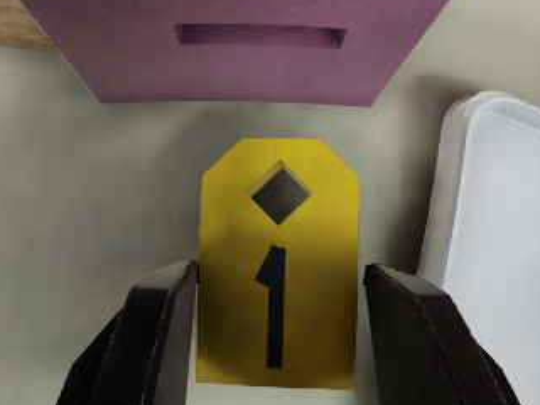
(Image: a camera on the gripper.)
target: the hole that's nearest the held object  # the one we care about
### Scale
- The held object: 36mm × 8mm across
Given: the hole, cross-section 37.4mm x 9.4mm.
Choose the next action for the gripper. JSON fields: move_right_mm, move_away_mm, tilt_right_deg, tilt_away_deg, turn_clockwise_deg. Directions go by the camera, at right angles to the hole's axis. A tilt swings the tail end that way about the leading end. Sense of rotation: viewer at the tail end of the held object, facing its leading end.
{"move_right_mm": -5.0, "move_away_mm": -14.8, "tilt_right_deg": 1, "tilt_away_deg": 1, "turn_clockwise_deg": 9}

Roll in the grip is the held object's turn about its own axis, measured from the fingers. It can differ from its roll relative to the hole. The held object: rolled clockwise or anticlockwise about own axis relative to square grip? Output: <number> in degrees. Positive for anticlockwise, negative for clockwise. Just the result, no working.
9
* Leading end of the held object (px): (281, 142)
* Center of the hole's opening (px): (260, 34)
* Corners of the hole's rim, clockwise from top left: (173, 24), (347, 29), (339, 49), (179, 44)
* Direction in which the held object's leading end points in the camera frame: [0.03, -1.00, 0.07]
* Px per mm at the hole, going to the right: 4.5
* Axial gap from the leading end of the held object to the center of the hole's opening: 21.0 mm
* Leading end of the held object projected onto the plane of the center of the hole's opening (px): (281, 64)
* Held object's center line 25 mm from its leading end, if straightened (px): (280, 246)
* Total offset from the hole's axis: 15.6 mm
